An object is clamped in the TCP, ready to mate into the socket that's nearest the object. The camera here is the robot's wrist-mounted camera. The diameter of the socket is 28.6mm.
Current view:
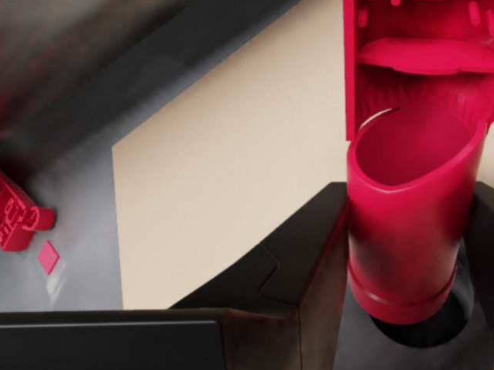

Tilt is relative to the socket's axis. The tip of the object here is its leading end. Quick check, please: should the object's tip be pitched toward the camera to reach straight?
No

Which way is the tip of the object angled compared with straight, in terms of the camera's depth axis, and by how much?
Toward the camera, 4°

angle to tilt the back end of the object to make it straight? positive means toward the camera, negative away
+4°

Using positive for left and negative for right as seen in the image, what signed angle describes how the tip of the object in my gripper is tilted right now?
2°

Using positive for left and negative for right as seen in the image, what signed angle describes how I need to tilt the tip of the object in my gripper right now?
-2°

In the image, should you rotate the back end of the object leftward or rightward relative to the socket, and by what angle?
Leftward, 2°

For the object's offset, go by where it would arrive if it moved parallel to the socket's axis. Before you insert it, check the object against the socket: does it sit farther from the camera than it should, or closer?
Farther

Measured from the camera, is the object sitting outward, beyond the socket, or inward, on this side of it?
Outward

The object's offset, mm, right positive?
-5 mm

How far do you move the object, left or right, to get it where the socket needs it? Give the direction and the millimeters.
5 mm right
